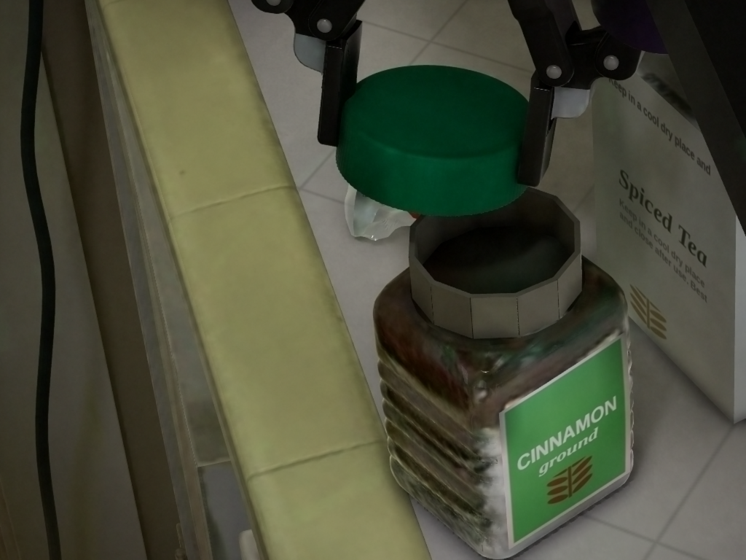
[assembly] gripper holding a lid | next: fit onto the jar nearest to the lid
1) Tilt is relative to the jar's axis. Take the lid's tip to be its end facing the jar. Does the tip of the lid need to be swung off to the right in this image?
Yes.

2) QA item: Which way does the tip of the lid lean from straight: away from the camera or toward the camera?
The tip leans 10° toward the camera.

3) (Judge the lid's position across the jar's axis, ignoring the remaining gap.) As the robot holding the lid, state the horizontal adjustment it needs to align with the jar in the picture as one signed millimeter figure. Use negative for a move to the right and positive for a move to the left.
-18.8 mm

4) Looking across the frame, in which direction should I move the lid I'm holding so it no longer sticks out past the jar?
To the right.

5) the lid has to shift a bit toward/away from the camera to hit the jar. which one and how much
toward, 15.2 mm
